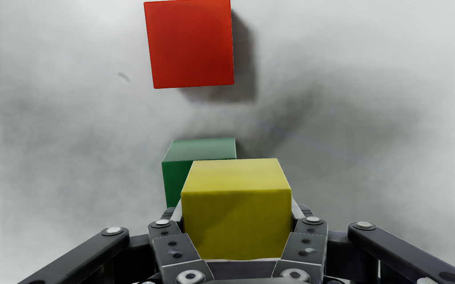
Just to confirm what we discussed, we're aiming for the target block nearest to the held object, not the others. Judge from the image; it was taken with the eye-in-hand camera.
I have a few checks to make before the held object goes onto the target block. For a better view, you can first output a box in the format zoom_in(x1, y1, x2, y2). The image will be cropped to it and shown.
zoom_in(100, 14, 370, 284)
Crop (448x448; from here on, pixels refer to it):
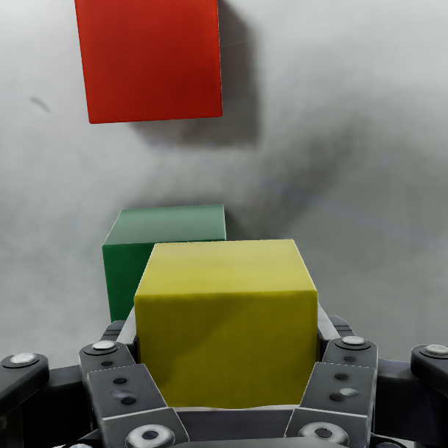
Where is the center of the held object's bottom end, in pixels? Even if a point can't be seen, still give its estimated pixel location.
(226, 305)
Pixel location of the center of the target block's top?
(168, 299)
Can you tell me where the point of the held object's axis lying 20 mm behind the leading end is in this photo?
(226, 329)
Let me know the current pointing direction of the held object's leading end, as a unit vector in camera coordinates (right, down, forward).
[0.01, -0.24, 0.97]
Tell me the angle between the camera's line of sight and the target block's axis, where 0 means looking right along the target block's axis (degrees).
27
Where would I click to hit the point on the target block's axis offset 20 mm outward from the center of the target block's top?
(164, 323)
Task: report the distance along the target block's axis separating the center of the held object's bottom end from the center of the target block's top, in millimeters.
21.1
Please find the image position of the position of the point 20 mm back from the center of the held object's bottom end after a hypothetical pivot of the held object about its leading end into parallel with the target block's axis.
(227, 333)
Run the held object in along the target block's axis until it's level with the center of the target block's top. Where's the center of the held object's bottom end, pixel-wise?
(224, 280)
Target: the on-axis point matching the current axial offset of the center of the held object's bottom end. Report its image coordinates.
(164, 325)
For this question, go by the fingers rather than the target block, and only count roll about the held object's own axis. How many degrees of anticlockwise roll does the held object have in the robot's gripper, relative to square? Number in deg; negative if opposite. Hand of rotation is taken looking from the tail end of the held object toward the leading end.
0
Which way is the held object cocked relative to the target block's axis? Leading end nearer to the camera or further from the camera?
further
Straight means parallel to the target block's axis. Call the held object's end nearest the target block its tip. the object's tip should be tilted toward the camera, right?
yes
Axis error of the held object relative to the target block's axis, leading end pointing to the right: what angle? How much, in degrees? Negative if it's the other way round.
1
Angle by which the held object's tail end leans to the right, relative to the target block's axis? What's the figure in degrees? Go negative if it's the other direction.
-1
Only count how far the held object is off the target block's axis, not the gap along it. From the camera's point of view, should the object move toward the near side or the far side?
Toward the far side.
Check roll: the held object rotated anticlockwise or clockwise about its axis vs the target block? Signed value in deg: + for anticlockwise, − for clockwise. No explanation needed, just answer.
-1
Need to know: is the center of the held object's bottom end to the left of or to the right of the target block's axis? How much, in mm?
22.2 mm right
